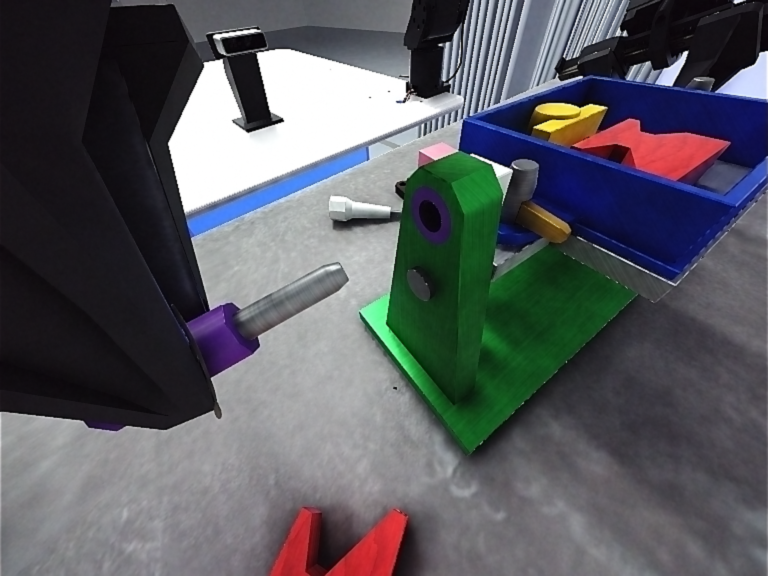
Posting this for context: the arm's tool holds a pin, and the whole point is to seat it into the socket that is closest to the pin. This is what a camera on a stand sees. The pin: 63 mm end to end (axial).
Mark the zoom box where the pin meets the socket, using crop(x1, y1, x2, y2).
crop(200, 100, 490, 390)
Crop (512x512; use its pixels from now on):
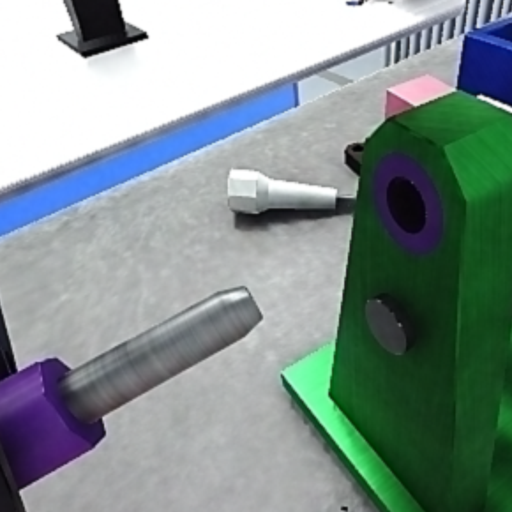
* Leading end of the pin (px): (254, 301)
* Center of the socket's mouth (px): (406, 205)
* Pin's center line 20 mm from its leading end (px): (133, 368)
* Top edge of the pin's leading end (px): (243, 282)
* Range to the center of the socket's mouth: 8.3 cm
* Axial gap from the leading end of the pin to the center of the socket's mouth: 31.1 mm
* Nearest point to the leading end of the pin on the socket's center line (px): (248, 287)
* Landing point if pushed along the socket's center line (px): (407, 220)
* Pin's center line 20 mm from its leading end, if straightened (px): (129, 368)
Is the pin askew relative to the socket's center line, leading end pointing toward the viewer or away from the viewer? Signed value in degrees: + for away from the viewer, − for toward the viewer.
-11
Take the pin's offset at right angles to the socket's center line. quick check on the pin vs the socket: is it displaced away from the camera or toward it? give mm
away from the camera, 1.4 mm
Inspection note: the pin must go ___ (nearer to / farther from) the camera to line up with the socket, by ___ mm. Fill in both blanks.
Nearer to, 1.4 mm
